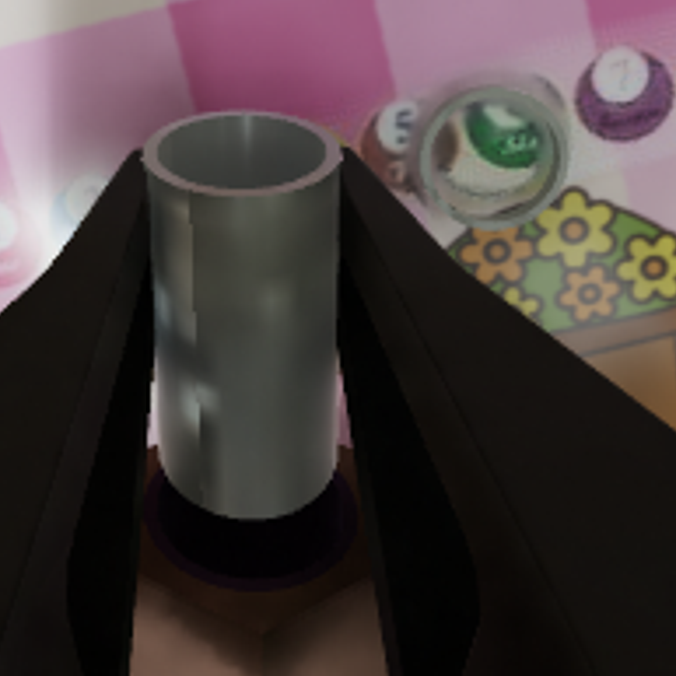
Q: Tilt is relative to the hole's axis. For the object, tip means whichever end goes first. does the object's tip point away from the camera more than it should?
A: yes

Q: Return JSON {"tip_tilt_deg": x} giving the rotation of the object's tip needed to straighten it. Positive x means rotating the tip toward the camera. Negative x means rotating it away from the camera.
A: {"tip_tilt_deg": 8}

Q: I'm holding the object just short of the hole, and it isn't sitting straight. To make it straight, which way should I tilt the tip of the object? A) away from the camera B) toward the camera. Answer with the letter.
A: B

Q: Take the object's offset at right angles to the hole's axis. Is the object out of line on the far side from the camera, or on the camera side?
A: On the far side from the camera, 3.5 mm.

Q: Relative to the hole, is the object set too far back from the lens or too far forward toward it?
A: Too far back from the lens, 3.5 mm.

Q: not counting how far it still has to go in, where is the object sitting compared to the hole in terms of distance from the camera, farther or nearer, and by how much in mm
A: farther, 3.5 mm
